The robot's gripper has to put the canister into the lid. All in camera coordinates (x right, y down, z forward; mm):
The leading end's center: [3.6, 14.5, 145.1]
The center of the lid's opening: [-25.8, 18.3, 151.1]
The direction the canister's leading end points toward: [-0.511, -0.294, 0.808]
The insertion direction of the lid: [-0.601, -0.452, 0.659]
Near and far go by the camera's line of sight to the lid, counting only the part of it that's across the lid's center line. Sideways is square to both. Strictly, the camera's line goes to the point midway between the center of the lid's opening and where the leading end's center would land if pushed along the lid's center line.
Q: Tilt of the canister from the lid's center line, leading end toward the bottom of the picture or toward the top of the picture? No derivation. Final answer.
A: Down
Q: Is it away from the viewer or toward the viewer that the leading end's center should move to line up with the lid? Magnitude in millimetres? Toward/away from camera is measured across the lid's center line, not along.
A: Toward, 5.8 mm
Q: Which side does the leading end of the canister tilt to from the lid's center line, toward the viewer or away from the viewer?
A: Away
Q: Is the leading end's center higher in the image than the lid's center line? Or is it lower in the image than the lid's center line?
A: Higher
